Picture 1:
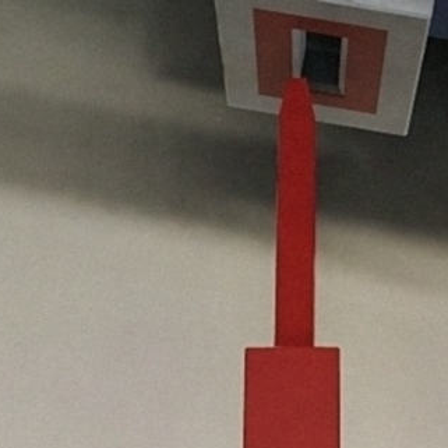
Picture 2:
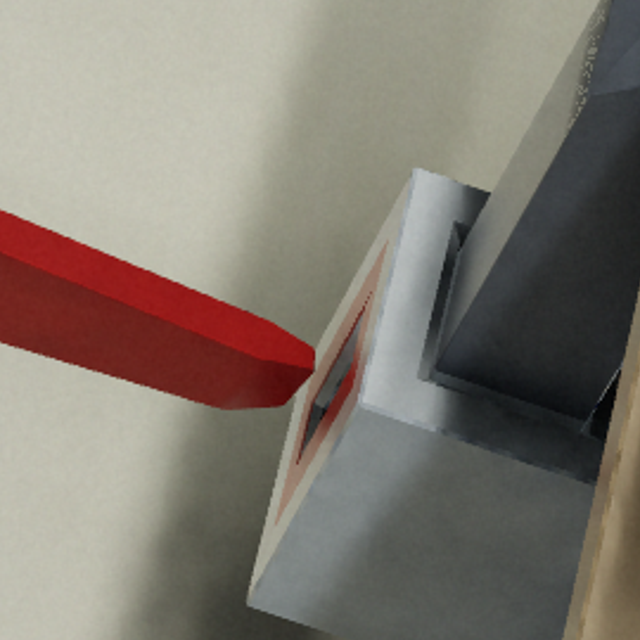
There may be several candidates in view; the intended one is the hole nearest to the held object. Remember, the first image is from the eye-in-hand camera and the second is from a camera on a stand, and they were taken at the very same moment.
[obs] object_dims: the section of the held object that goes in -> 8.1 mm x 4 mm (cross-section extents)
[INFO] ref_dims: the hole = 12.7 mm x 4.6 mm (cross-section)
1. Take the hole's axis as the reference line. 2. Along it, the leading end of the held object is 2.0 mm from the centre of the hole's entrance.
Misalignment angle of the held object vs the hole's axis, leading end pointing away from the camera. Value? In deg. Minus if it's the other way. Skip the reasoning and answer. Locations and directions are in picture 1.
12
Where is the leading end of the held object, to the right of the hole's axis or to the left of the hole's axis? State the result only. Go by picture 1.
Left
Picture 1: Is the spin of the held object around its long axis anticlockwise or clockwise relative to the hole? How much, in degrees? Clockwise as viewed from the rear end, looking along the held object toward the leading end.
Anticlockwise, 3 deg
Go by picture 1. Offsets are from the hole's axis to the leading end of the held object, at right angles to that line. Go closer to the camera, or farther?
Closer.
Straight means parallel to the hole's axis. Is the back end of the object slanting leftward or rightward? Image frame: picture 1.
It slants rightward.
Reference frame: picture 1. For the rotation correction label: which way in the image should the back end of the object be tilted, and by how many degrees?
Left, 9°
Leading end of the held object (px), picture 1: (297, 91)
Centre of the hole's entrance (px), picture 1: (318, 63)
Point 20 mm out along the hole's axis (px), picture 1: (286, 238)
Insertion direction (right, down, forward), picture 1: [0.17, -0.98, 0.11]
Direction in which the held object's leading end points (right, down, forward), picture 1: [0.00, -0.96, 0.30]
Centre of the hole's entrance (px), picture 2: (332, 383)
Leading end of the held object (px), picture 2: (298, 379)
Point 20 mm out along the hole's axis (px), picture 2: (78, 297)
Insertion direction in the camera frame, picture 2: [0.94, 0.31, 0.11]
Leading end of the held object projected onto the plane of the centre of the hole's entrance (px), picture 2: (324, 388)
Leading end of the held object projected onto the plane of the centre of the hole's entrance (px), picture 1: (300, 74)
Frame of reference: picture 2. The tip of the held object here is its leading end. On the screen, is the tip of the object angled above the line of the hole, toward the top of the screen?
Yes
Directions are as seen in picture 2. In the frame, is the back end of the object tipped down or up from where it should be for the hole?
down
